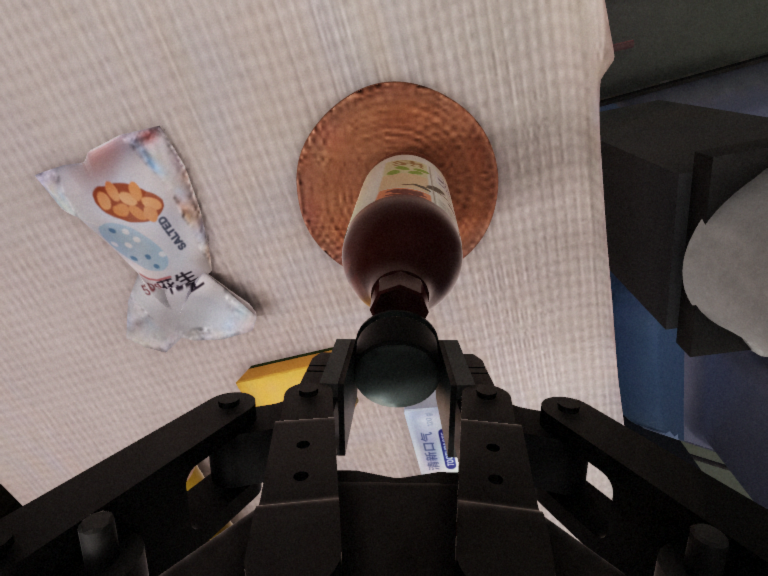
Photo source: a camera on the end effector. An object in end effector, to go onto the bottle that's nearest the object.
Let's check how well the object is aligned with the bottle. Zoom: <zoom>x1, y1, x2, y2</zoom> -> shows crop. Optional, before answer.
<zoom>350, 240, 510, 400</zoom>
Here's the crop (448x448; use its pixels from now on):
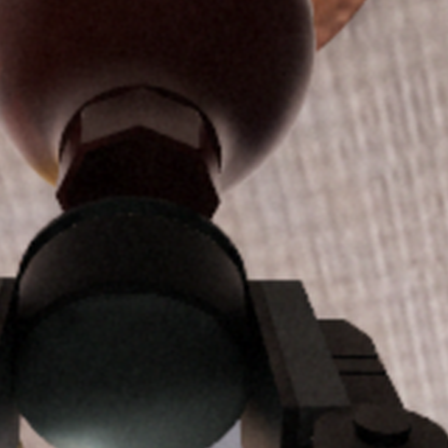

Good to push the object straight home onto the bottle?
No. Swing the object's rear end 5° nearer to the camera, pivoting on its leading end. Then slide it straight on.
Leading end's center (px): (131,290)
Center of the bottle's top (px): (137,198)
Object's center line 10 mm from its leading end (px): (131,342)
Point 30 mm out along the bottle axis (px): (131,318)
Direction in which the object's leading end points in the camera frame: [0.03, -0.53, 0.85]
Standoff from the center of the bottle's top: 23.5 mm
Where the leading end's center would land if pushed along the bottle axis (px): (136,199)
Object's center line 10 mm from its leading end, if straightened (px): (129,337)
